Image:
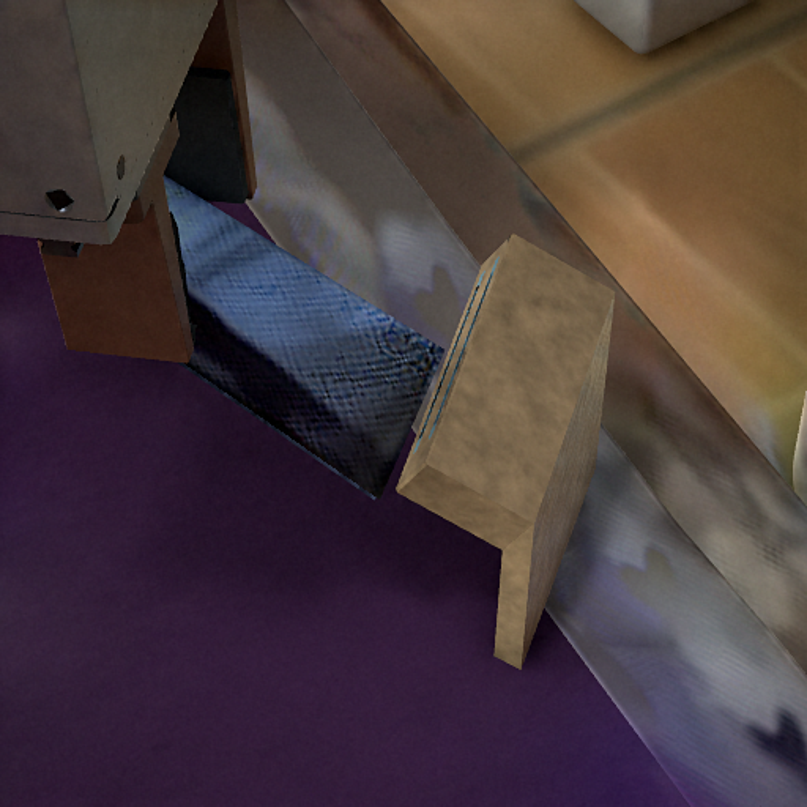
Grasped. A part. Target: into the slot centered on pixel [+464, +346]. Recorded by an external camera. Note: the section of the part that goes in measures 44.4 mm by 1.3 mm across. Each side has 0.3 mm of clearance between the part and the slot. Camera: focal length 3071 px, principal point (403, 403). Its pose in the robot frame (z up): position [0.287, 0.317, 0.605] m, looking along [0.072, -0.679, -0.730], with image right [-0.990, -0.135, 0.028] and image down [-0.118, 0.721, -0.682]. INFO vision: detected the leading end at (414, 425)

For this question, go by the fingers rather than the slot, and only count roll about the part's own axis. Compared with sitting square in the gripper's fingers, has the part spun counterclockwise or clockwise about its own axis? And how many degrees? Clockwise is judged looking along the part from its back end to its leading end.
Clockwise, 7 degrees
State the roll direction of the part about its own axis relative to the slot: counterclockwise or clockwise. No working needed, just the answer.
Counterclockwise
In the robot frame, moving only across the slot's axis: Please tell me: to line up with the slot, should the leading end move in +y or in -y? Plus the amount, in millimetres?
-y, 22.2 mm
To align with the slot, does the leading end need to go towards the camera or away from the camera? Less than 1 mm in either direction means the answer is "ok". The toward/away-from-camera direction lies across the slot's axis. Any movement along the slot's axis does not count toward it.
Away
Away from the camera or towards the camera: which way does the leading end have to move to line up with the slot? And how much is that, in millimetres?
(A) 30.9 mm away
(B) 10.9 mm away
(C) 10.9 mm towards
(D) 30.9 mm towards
B
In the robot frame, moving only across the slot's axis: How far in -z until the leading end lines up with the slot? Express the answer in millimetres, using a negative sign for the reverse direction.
-5.8
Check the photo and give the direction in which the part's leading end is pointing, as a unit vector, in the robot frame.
[-0.84, 0.09, -0.53]
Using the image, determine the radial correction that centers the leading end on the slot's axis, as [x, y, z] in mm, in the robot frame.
[-5.2, -22.2, 5.8]
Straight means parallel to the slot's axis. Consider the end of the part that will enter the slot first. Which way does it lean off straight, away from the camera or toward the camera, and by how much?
Away from the camera, 4°
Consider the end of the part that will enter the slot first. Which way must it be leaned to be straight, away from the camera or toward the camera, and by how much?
Toward the camera, 4°
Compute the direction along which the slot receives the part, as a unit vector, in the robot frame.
[-0.89, 0.09, -0.45]
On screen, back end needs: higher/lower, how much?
Lower, 4°
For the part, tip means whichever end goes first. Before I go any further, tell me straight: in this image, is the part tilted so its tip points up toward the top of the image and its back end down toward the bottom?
No
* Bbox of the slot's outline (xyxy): [433, 268, 494, 426]
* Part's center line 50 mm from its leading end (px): (227, 303)
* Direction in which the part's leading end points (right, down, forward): [0.81, 0.53, 0.27]
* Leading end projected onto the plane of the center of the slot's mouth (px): (427, 433)
